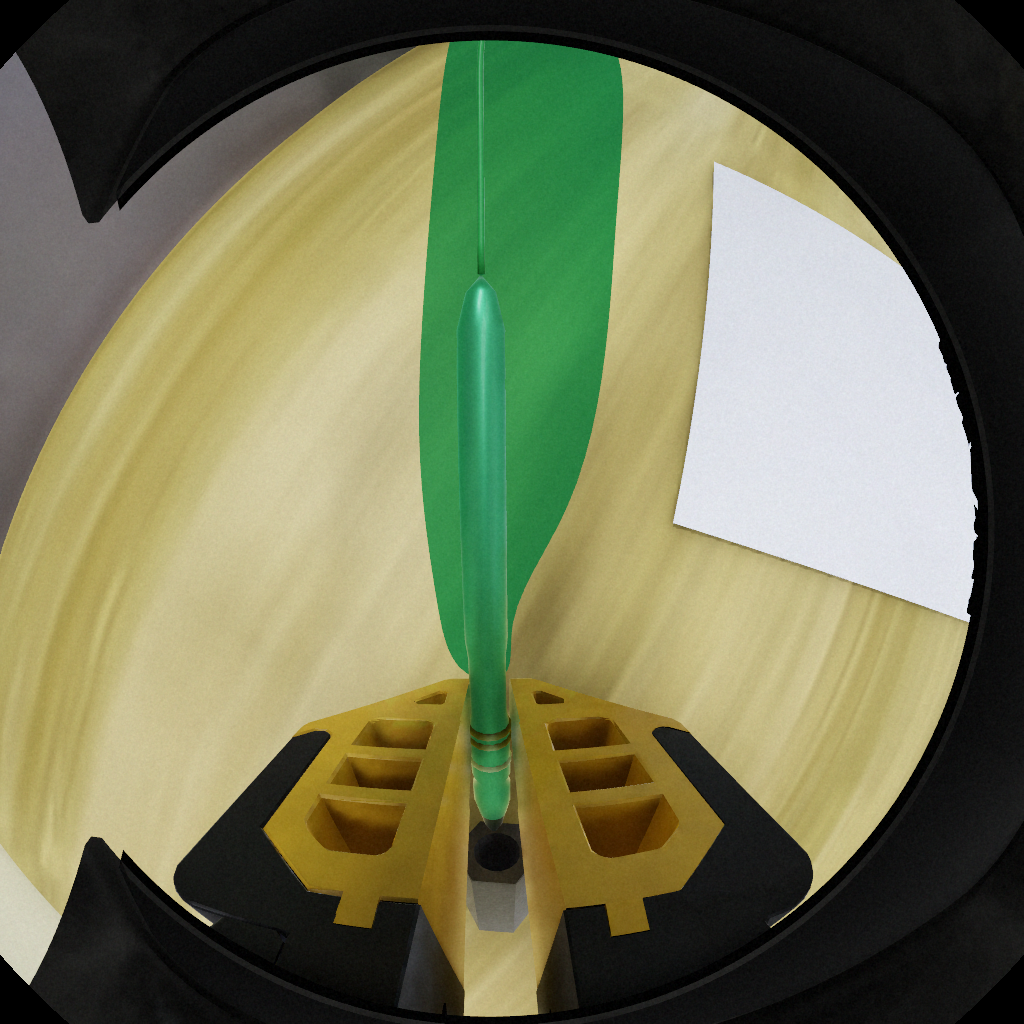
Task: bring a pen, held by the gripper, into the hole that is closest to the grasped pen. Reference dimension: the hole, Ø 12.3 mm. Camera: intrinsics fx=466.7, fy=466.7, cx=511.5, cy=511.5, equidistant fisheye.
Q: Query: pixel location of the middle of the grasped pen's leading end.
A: (493, 829)
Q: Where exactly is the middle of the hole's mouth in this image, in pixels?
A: (496, 851)
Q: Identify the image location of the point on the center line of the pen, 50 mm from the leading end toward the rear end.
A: (487, 688)
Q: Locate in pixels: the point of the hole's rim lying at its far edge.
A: (496, 832)
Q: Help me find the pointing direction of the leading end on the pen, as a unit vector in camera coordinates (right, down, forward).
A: [0.00, 0.96, 0.29]
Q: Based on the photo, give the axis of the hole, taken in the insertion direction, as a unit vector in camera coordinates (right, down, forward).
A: [-0.01, 0.92, 0.38]
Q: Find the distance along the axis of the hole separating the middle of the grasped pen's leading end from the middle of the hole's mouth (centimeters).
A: 0.63 cm
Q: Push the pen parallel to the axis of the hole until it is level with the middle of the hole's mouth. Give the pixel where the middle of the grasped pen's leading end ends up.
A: (494, 839)
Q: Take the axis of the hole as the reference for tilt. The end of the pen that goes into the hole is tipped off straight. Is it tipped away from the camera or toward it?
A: toward
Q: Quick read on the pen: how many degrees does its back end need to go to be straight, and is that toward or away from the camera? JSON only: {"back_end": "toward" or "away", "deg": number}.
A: {"back_end": "toward", "deg": 6}
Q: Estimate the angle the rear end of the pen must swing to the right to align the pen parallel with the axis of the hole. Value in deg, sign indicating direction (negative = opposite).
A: 0
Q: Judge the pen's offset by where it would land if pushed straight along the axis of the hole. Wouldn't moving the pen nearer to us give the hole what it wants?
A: Yes
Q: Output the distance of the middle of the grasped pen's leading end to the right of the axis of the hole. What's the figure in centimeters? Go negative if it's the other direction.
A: -0.06
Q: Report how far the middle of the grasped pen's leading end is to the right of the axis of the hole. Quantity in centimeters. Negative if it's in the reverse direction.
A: -0.06
